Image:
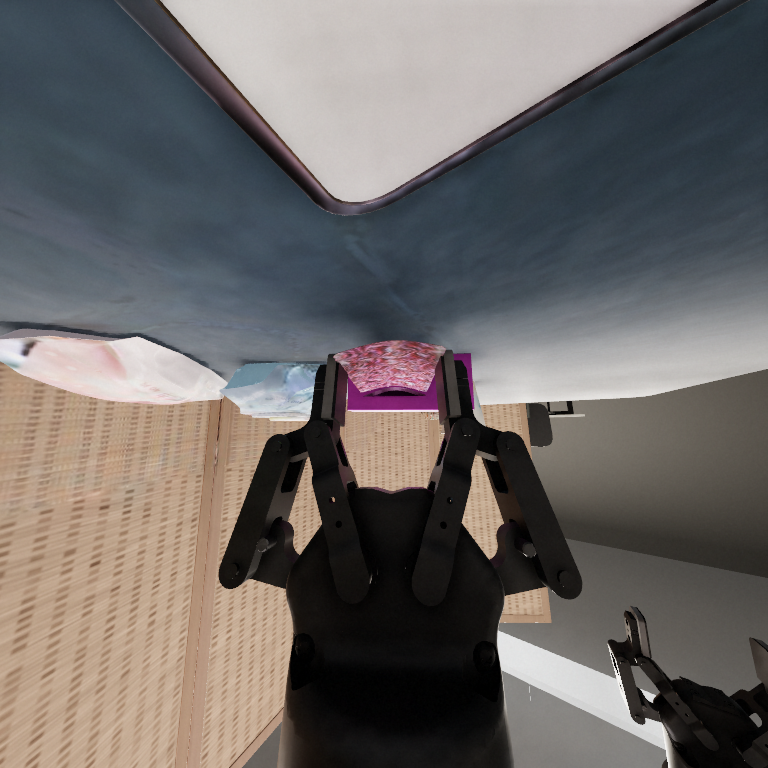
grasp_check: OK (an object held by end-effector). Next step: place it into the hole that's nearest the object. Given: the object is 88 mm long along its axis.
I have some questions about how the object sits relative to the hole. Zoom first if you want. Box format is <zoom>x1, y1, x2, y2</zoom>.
<zoom>350, 300, 470, 420</zoom>
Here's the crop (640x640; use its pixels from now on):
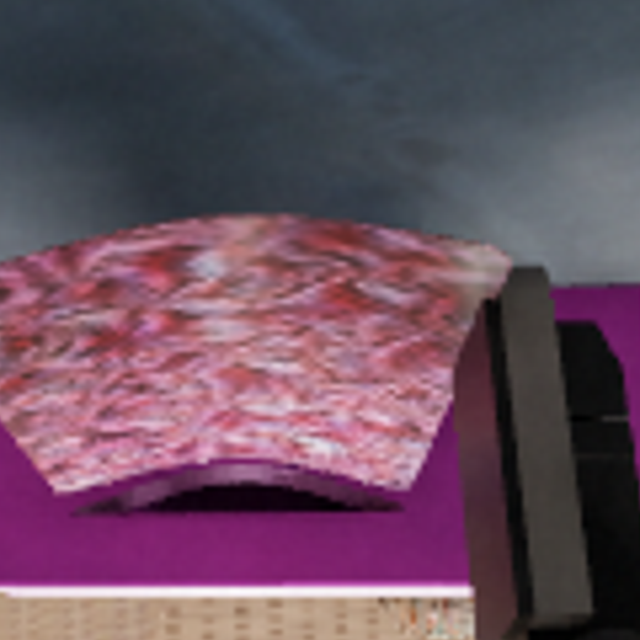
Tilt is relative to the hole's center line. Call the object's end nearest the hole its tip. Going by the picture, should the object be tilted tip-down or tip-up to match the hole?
tip-up
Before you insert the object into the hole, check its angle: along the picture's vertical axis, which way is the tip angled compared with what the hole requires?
Down
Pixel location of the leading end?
[232, 474]
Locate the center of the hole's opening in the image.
[236, 488]
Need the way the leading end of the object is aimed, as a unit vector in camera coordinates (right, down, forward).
[0.07, 0.26, 0.96]
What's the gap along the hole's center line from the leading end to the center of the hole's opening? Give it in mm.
Hard to tell when looking along the axis: roughly 15 to 38 mm. A look from the side would settle it.
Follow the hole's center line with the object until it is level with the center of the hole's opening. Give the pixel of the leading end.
[234, 490]
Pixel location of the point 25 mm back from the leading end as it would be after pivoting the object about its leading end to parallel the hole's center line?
[228, 449]
